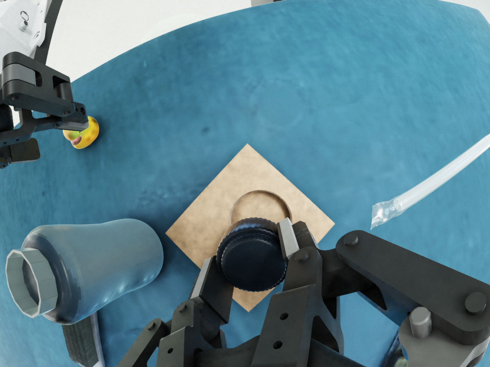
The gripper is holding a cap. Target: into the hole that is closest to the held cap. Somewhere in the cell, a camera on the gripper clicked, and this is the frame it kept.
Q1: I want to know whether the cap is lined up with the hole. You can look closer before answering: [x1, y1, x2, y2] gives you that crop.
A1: [150, 150, 350, 350]
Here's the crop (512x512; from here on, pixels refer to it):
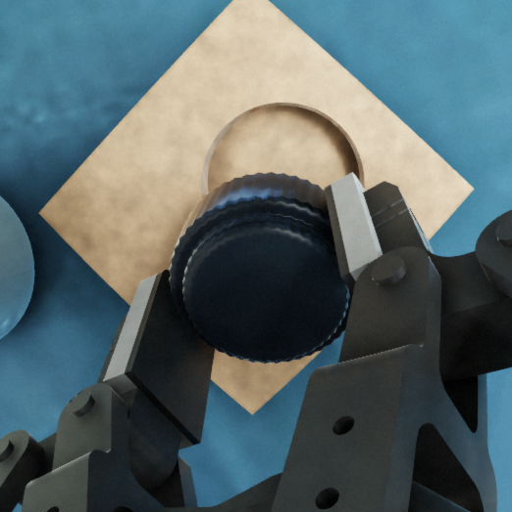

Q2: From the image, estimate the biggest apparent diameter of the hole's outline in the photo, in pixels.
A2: 164 px

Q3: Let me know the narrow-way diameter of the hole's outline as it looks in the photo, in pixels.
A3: 161 px

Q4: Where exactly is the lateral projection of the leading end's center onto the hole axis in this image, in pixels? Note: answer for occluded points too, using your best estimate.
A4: (280, 188)

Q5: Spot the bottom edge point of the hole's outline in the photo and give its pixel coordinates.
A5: (282, 264)

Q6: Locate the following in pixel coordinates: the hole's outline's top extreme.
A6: (282, 102)

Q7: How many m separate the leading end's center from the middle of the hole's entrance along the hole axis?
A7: Unclear from nearly end-on: roughly 0.0040 to 0.0210 m. A side view would settle it.

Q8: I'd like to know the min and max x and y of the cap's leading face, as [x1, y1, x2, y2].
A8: [180, 171, 359, 327]

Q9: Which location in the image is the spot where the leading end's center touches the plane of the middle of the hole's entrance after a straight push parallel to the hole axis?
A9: (272, 242)

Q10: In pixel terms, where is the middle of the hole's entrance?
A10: (282, 184)

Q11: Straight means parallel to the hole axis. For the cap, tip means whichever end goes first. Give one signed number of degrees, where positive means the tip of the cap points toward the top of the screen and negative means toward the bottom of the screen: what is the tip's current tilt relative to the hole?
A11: 18

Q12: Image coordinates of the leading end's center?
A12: (269, 254)

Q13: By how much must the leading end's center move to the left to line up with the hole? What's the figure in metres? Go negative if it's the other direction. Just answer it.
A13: -0.0026

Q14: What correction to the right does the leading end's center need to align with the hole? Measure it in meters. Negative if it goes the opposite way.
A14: 0.0026

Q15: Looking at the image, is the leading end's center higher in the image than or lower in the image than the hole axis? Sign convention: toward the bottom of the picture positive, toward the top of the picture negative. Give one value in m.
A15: 0.0154

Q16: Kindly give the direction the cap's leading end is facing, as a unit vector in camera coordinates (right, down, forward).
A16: [0.09, -0.21, 0.97]

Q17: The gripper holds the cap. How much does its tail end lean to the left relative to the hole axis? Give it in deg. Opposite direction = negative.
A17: 1

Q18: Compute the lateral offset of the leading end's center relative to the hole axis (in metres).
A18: 0.0157 m

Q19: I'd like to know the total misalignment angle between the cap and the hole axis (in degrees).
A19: 18°
